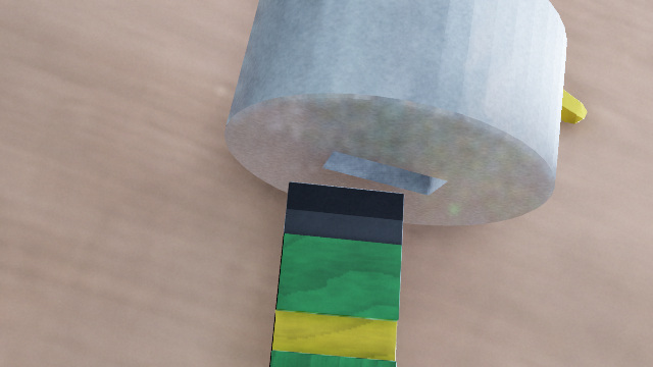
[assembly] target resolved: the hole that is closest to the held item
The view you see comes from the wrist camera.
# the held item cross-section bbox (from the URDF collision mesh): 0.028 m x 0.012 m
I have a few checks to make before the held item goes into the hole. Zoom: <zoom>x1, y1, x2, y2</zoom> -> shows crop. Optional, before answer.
<zoom>190, 0, 550, 360</zoom>
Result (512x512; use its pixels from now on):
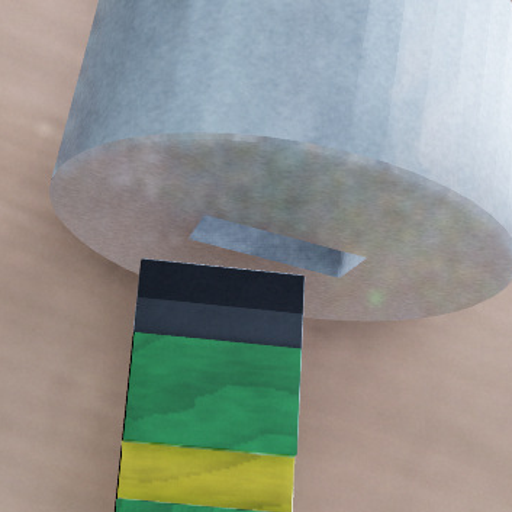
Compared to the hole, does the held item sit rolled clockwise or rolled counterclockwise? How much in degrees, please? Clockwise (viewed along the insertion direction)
counterclockwise, 7.9°
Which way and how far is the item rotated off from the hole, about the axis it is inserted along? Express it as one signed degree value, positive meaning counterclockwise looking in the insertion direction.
+7.9°
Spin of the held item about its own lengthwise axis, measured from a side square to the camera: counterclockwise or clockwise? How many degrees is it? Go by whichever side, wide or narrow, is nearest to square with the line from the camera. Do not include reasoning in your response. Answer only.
clockwise, 4.9°
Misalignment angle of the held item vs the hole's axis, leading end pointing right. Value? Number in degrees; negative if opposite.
-6.3
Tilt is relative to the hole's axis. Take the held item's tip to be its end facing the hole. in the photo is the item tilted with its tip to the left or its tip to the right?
left
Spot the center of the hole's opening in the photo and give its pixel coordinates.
(275, 248)
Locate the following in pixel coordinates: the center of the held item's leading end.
(219, 276)
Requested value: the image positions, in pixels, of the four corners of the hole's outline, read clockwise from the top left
(204, 214), (367, 257), (339, 278), (188, 238)
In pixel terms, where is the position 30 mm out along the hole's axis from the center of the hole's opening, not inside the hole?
(246, 414)
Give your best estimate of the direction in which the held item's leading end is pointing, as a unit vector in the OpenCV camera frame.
[0.08, -0.94, 0.33]
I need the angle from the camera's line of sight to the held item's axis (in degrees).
71.4°
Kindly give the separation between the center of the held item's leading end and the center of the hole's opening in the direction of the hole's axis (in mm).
7.1 mm
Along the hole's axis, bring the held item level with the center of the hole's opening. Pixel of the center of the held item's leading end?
(226, 239)
